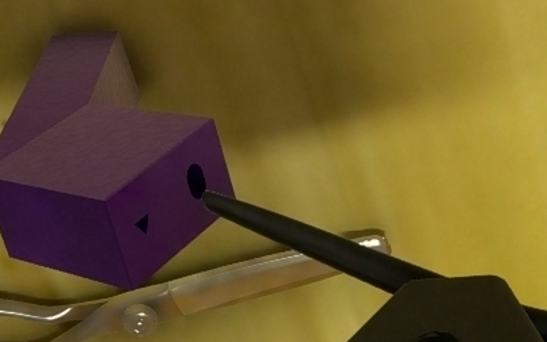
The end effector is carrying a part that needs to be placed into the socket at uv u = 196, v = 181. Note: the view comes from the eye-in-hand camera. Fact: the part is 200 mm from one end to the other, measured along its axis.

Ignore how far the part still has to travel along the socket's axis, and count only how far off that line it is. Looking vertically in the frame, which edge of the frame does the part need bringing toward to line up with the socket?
The top edge

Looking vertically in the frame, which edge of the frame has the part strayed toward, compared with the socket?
The bottom edge

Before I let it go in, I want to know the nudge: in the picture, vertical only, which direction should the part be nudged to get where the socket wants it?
Up

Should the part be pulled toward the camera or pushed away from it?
pushed

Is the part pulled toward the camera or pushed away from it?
pulled

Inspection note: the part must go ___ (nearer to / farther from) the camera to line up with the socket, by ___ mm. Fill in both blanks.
Farther from, 7.3 mm

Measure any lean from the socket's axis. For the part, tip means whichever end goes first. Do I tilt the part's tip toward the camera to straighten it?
Yes.

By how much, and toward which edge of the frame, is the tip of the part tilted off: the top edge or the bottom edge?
7° toward the top edge
